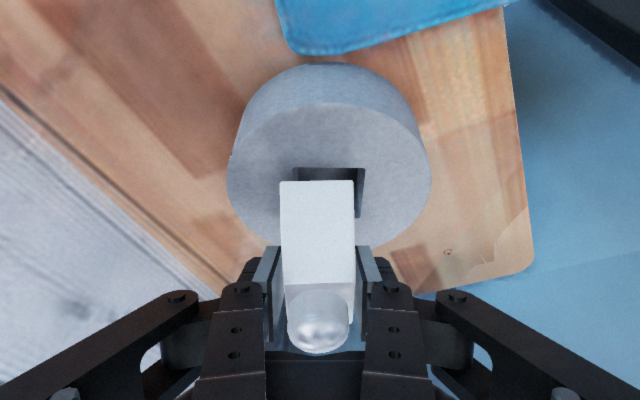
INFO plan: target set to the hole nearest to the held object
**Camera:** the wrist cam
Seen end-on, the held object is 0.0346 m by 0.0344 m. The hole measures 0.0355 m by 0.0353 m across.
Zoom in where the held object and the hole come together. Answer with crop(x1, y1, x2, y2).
crop(150, 110, 440, 400)
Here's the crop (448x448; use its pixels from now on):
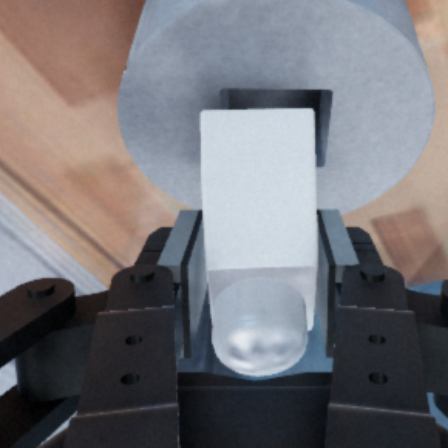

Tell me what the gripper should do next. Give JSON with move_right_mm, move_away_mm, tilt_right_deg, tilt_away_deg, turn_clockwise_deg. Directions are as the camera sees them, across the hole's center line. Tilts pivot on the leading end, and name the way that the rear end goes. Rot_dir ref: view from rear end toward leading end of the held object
{"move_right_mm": 5.4, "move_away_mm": -0.2, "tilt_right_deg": -1, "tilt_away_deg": 5, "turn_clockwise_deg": 2}

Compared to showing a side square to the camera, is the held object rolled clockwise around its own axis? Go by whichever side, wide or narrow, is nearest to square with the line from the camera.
No

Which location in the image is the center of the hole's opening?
(275, 130)

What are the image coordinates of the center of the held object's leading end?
(259, 151)

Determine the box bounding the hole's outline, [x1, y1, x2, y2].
[219, 88, 333, 167]

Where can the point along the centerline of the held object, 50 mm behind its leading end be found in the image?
(258, 278)

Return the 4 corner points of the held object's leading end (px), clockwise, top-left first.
(200, 109), (314, 106), (311, 189), (210, 191)

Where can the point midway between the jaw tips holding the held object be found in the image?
(259, 252)

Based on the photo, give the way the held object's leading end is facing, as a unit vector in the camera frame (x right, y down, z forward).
[0.00, -0.63, 0.78]

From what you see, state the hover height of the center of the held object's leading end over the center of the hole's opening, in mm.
9.6 mm

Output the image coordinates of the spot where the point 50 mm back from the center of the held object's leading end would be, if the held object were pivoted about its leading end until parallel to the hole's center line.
(256, 289)

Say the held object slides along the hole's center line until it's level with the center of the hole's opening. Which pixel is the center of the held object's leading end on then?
(259, 131)
